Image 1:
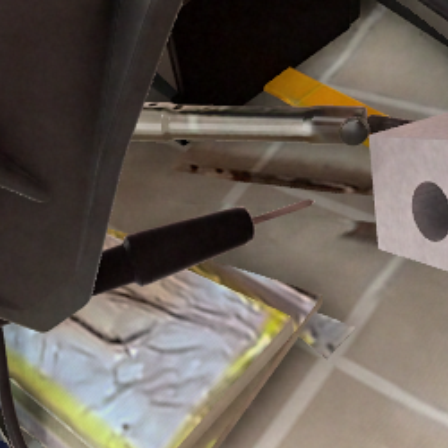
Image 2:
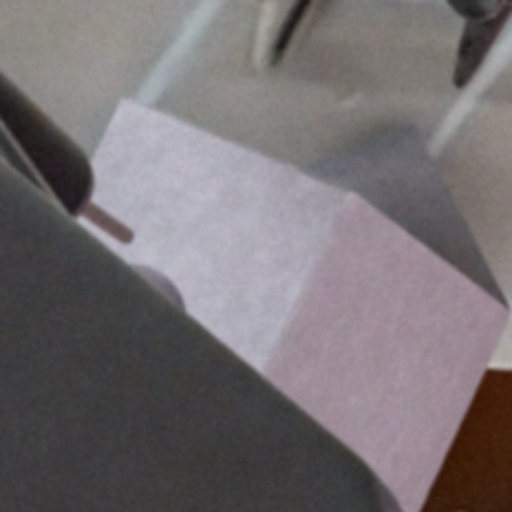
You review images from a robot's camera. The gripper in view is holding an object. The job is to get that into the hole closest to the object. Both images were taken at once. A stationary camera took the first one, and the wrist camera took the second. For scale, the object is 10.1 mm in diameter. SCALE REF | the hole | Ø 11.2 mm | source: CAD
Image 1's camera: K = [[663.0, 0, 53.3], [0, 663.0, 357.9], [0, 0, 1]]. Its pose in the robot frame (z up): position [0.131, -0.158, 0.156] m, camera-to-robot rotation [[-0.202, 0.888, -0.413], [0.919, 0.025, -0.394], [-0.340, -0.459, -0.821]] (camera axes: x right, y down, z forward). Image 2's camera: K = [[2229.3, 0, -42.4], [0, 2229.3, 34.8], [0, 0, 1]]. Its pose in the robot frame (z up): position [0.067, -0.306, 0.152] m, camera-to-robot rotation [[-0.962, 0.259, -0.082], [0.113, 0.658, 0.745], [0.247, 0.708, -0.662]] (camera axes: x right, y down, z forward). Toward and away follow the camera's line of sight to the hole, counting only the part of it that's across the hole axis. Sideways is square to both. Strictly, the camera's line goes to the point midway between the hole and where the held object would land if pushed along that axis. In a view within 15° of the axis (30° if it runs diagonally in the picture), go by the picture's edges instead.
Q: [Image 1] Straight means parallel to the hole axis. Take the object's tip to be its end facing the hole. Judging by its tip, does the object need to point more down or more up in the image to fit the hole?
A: down
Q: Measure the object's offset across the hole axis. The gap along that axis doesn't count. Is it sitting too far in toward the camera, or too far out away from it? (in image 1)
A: Too far out away from it
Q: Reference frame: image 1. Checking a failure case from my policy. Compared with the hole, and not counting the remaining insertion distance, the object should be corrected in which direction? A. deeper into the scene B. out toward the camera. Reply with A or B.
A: B
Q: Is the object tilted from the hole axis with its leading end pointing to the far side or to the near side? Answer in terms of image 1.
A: near side
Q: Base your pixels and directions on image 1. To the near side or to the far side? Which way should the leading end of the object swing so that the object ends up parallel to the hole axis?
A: far side
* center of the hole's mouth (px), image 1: [430, 211]
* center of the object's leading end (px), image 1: [316, 200]
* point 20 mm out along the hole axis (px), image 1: [326, 242]
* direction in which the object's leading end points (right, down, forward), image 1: [0.95, -0.31, -0.05]
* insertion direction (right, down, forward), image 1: [0.96, -0.28, 0.01]
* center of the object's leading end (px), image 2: [134, 241]
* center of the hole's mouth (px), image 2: [127, 327]
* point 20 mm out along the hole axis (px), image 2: [24, 277]
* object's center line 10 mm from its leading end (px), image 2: [76, 202]
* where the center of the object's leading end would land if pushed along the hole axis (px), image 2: [220, 290]
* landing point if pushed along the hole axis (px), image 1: [407, 174]
